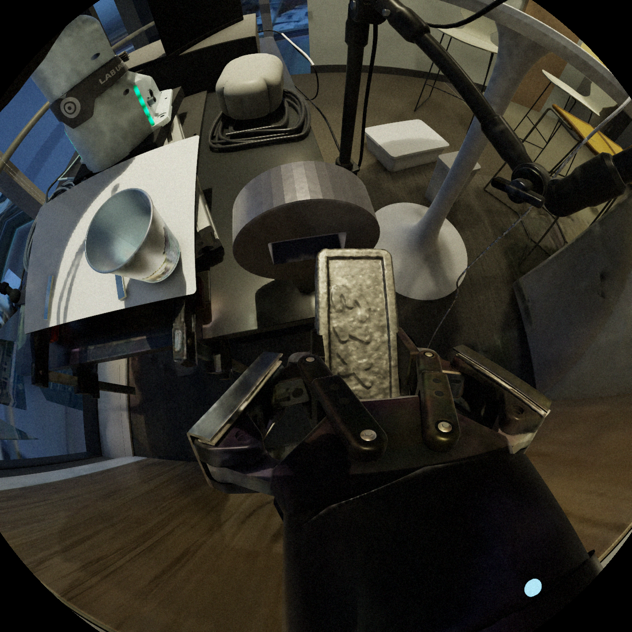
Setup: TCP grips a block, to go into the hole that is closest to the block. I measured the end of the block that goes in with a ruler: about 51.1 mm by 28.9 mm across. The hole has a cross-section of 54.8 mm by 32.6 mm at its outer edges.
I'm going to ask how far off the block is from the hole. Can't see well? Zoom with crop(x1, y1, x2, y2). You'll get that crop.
crop(190, 190, 510, 510)
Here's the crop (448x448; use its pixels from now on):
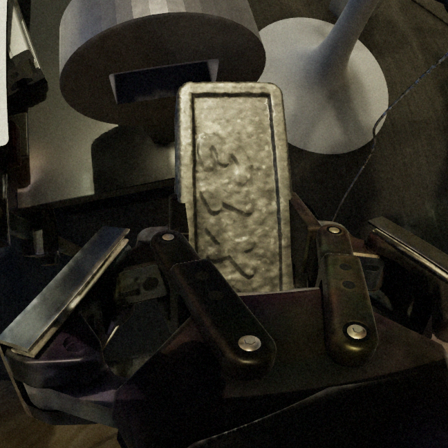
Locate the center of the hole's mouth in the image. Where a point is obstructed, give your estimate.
(164, 82)
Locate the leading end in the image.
(225, 91)
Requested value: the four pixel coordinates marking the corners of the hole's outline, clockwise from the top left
(106, 74), (219, 58), (214, 90), (117, 104)
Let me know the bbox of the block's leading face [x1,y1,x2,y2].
[180, 78, 275, 102]
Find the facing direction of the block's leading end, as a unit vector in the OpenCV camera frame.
[-0.02, -0.98, 0.18]
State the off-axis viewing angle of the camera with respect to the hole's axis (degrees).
59
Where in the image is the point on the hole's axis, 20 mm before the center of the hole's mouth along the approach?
(170, 116)
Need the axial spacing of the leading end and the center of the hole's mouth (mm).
11.9
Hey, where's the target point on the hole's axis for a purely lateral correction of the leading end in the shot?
(168, 102)
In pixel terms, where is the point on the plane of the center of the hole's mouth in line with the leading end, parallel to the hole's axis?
(221, 71)
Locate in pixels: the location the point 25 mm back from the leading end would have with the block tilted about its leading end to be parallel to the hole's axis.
(236, 136)
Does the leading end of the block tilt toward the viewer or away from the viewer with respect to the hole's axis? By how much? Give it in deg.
4° toward
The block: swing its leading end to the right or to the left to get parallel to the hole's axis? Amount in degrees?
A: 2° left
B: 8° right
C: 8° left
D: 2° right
C
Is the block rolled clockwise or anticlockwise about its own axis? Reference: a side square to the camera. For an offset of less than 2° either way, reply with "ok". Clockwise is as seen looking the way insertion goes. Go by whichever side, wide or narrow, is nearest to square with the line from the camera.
Clockwise
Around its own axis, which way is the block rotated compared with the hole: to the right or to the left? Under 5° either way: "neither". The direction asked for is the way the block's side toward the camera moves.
neither
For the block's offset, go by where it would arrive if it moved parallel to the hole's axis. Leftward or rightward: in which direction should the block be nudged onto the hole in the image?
Leftward
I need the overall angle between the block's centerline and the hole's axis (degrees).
9
